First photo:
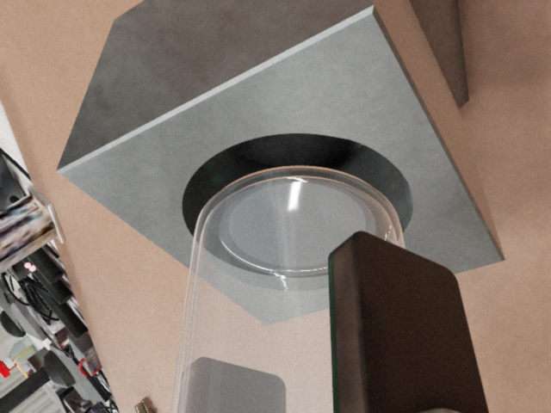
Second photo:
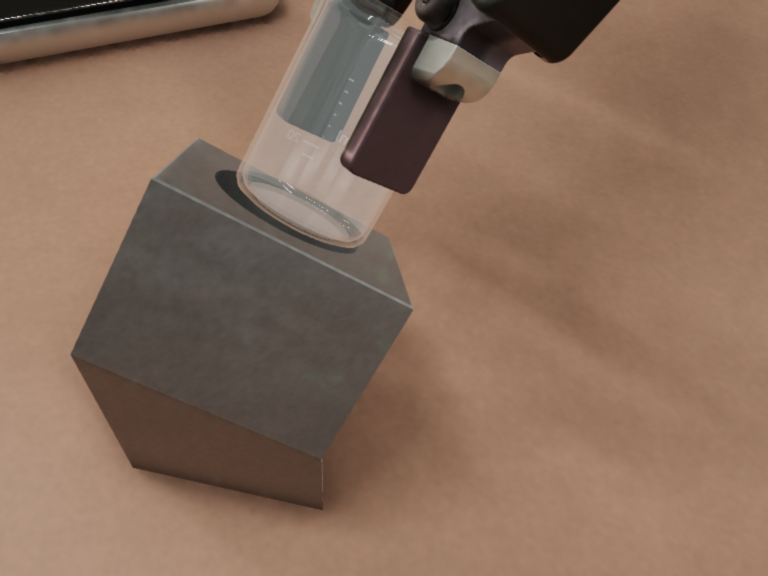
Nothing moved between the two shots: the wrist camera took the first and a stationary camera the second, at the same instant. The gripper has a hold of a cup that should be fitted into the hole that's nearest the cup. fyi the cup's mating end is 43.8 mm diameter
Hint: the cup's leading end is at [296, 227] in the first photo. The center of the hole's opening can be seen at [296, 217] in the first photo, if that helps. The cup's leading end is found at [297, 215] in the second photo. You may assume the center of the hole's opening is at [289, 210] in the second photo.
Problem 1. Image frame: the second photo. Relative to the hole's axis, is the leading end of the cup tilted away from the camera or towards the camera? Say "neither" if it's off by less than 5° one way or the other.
neither
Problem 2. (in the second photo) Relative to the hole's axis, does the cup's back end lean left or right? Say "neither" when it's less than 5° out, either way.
neither
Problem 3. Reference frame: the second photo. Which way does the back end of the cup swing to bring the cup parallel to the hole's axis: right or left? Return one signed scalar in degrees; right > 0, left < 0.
-0.2
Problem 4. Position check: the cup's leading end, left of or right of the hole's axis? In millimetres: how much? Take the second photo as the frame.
3 mm right
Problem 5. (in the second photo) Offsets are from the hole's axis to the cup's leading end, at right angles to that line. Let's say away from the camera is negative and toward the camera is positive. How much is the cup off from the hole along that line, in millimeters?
+1 mm
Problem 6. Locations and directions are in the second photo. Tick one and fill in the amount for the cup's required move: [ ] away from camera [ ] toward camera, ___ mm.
Away from camera, 1 mm
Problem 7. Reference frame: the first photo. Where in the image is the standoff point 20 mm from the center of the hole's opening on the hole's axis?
[297, 300]
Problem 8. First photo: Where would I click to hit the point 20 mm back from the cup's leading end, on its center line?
[299, 309]
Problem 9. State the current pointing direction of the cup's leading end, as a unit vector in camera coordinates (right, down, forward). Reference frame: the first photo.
[0.00, -0.77, 0.64]
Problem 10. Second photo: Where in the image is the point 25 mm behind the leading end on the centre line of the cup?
[336, 142]
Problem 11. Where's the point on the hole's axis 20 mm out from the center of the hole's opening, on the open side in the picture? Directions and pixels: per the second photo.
[319, 153]
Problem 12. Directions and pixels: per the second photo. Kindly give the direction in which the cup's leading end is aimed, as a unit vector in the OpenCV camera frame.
[-0.50, 0.83, 0.25]
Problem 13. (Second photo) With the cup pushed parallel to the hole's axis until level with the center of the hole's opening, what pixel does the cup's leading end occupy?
[296, 216]
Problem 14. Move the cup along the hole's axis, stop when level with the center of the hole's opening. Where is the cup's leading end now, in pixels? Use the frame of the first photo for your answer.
[296, 226]
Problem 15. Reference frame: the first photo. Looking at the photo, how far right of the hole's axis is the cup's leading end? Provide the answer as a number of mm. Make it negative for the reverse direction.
0
